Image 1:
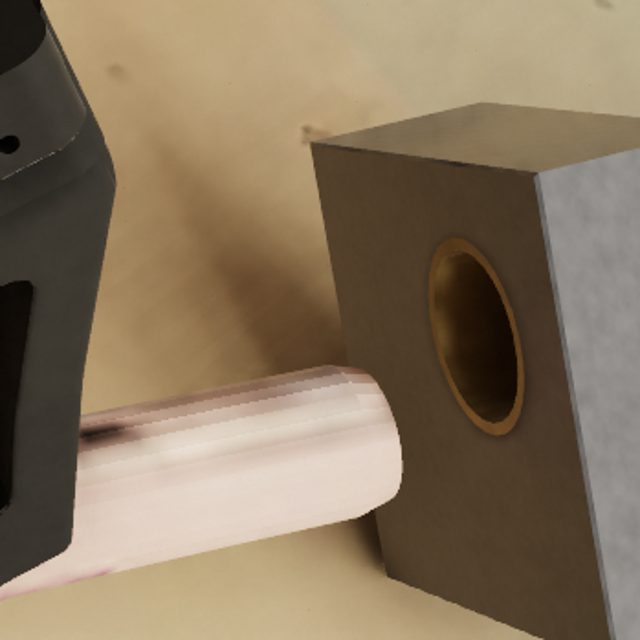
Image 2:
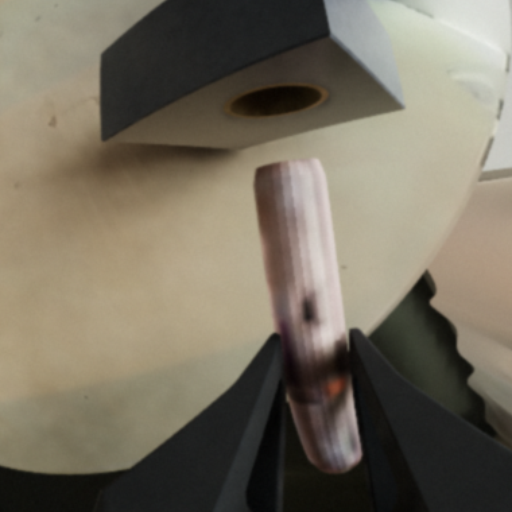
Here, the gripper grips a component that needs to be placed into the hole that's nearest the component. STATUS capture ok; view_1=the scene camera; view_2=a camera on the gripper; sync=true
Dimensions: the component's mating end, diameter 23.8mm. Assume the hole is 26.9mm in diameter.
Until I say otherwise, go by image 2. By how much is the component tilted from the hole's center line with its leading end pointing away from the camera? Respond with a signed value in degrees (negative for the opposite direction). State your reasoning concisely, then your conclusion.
If it were straight, the component would be seen about 83° from end-on
It's seen about 83° from end-on
Its tail end leans 83 - 83 = 0°
=> 0

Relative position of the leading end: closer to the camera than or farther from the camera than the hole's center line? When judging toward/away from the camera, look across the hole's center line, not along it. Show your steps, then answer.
Image 2: leading end at x=287, y=164, hole at x=276, y=102
Image 1: leading end at x=371, y=433, hole at x=475, y=336
Let g be the gap along the axis, d the offset away from image 2's camera, and s the offset to the right in image 2
s ≈ 0.5 mm
In image 2 it looks 20.1 mm out along the axis: 0.95 g + 0.3 d = 20.1
In image 1 it looks 10.1 mm across the axis (down is positive): 0.74 d + 0.68 s = 10.1
Solving: g = 17.0 mm, d = 13.2 mm
=> farther

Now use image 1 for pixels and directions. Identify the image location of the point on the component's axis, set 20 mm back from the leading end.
x=250, y=465

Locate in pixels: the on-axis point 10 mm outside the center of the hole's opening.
x=416, y=352

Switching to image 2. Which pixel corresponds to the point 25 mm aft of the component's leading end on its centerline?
x=298, y=241

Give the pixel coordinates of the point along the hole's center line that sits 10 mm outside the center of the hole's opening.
x=280, y=135

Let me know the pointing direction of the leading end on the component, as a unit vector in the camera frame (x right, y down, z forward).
[-0.15, -0.99, -0.03]

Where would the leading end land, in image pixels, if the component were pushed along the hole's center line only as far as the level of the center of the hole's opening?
x=279, y=114

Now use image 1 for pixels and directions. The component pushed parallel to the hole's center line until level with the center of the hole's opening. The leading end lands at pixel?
x=469, y=406
